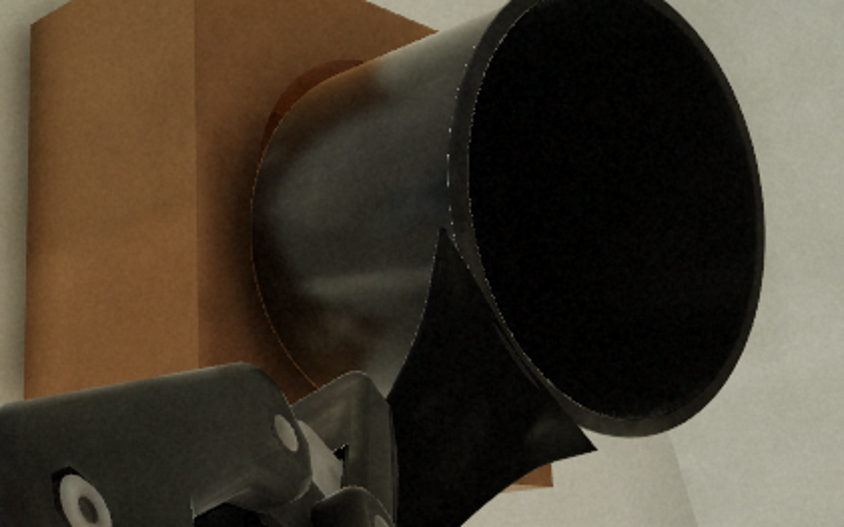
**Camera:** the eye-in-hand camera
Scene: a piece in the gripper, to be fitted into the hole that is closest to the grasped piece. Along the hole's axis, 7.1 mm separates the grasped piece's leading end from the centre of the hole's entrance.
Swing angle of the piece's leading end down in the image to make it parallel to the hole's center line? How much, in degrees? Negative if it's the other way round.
4

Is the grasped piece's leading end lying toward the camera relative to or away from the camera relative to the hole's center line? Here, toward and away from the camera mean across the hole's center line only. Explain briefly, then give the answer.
Leading end at (386, 245), hole at (386, 229)
Gap along the axis ≈ 7.1 mm
Pushed straight in, it lands at (361, 253)
Its miss has a component of 30.8 px toward the camera
Scale that way ≈ 3.13 px/mm
Offset = 30.8 / 3.13 = 9.8 mm
So: toward

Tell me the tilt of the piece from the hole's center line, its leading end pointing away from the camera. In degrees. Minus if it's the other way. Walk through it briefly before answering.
Leading end at (386, 245)
50 mm back along its center line: (577, 210)
If it were straight, that would be at (598, 184)
The difference has a component of 24.0 px toward the camera
At about 3.09 px/mm, that's 24.0 / 3.09 = 7.8 mm
Its back end leans asin(7.8 / 50) = 9° that way, so its leading end points away from the camera
So: 9

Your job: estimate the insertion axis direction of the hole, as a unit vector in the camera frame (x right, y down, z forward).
[-0.68, 0.19, 0.70]

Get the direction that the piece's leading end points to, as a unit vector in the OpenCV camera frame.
[-0.59, 0.09, 0.80]

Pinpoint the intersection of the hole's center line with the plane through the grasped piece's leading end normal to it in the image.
(411, 221)
